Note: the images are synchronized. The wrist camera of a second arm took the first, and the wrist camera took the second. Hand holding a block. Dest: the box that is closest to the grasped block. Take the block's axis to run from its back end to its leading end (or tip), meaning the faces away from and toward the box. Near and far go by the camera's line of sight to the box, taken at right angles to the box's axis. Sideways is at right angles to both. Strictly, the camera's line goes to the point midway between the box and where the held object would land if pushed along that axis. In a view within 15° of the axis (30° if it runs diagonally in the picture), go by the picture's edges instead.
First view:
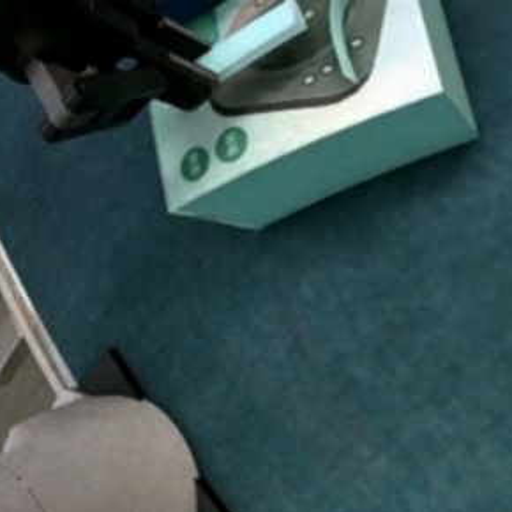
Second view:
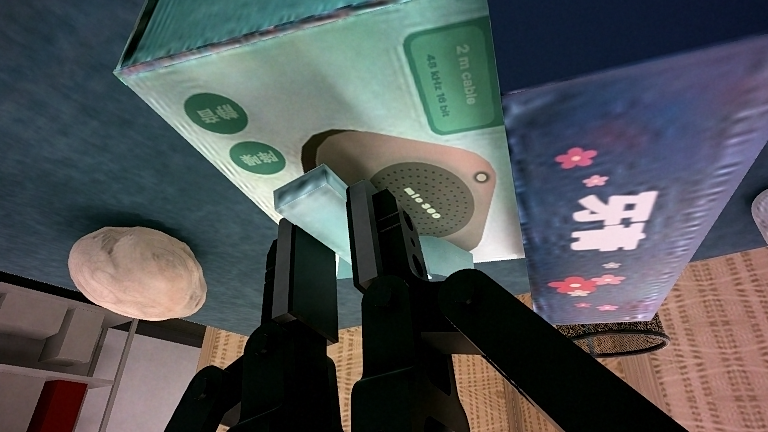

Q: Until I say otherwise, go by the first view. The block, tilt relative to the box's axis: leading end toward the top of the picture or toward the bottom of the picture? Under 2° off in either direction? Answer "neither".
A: down
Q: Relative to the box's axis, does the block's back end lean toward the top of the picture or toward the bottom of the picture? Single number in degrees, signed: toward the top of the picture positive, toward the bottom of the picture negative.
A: 7
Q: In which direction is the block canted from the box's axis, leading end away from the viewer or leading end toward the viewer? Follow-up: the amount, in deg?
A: 11° toward
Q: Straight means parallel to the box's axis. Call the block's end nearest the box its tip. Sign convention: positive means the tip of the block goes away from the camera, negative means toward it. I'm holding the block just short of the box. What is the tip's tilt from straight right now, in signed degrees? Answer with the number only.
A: -11
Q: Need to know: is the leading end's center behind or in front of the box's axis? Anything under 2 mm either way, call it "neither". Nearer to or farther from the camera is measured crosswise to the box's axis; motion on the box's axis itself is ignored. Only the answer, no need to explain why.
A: behind
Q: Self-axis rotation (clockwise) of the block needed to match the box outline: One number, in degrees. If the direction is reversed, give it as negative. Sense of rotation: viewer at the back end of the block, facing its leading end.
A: 9
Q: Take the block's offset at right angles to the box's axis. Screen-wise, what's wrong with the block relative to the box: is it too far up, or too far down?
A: It's too far down on the screen.
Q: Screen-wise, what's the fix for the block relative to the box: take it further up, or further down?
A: Take it further up on the screen.
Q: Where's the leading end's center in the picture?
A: [233, 60]
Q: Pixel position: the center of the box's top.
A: [273, 60]
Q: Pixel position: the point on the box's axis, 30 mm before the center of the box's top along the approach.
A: [246, 42]
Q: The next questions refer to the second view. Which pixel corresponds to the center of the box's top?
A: [380, 192]
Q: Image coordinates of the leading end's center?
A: [363, 233]
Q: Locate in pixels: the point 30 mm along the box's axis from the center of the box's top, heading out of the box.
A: [378, 262]
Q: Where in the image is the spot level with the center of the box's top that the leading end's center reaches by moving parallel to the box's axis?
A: [366, 177]
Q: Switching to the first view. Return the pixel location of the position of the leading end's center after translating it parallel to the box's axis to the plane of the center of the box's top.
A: [254, 72]
